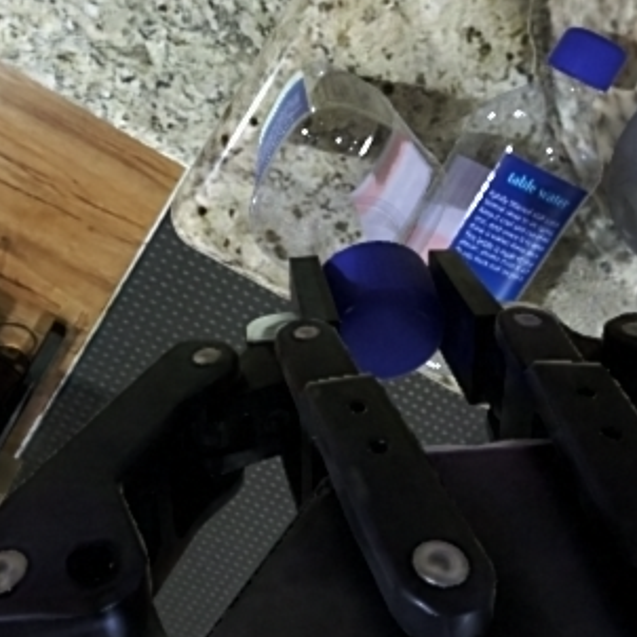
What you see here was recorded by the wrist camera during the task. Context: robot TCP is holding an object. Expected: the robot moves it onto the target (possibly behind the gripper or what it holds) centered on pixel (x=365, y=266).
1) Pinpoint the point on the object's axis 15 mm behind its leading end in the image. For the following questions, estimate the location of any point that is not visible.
(382, 328)
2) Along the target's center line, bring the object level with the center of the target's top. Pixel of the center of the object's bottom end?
(364, 267)
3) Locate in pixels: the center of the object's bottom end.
(370, 288)
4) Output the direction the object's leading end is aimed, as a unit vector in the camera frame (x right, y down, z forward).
[-0.10, -0.55, 0.83]
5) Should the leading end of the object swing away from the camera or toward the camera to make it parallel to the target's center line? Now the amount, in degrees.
13.8 degrees away
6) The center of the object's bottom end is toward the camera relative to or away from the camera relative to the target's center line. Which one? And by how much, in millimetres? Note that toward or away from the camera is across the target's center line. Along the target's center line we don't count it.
0.2 mm away
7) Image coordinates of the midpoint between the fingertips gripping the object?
(371, 286)
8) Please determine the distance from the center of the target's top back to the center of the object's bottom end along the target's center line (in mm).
12.3
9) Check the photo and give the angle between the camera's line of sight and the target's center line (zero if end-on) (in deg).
26.6
